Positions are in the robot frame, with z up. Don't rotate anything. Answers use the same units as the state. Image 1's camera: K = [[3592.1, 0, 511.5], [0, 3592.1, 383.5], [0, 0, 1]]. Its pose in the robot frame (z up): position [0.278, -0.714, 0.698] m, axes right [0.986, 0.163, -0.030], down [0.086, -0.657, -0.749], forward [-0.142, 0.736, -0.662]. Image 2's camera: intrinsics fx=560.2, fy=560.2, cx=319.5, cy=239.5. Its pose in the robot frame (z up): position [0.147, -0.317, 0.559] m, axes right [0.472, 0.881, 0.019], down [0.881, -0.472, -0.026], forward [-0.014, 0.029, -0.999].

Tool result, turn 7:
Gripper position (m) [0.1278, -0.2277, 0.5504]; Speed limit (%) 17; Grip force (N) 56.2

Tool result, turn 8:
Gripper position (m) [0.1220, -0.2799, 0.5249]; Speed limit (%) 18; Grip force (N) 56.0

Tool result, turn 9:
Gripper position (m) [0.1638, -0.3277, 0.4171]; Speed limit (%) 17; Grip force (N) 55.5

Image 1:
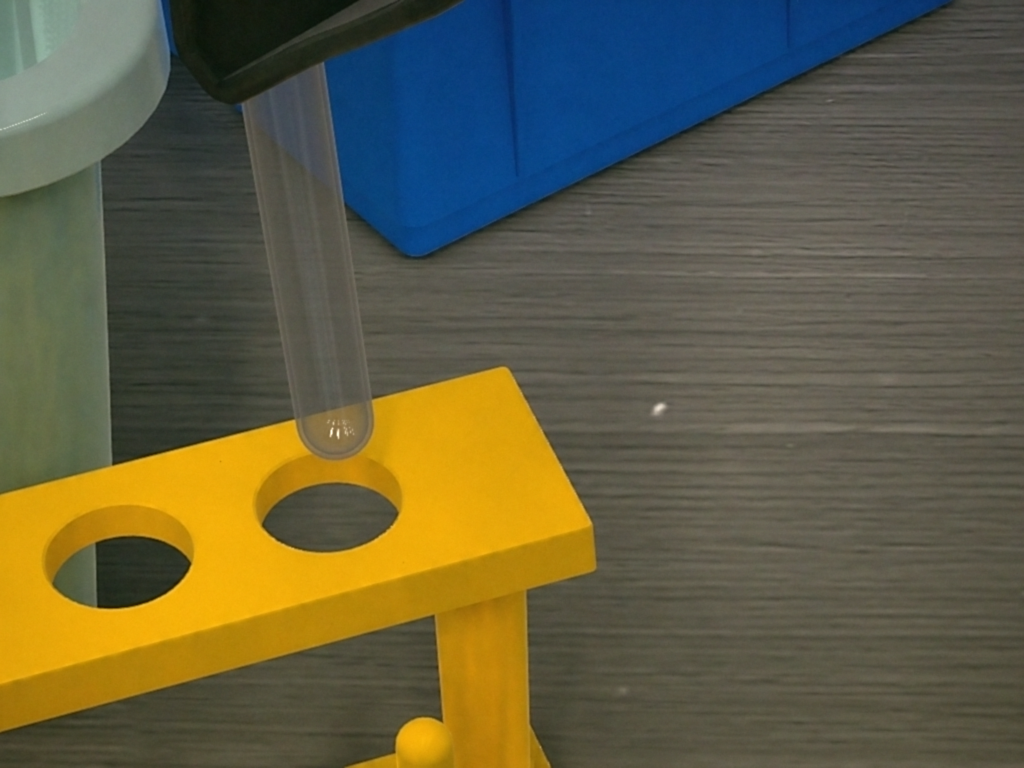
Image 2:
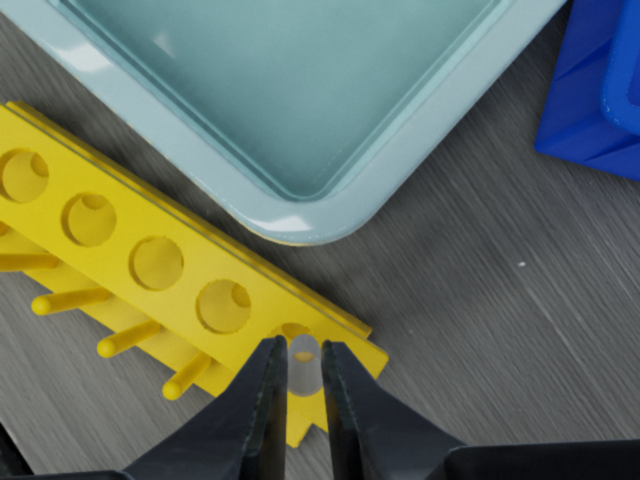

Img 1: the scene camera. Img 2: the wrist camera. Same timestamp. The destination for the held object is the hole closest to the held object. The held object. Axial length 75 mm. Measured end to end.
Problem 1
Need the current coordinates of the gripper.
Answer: [0.1638, -0.3277, 0.4171]

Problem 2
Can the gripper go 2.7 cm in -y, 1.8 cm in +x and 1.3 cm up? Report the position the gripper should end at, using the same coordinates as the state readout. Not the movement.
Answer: [0.1818, -0.3547, 0.4301]

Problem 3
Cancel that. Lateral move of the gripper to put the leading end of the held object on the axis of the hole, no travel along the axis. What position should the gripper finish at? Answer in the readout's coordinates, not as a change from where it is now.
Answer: [0.1629, -0.3332, 0.4171]
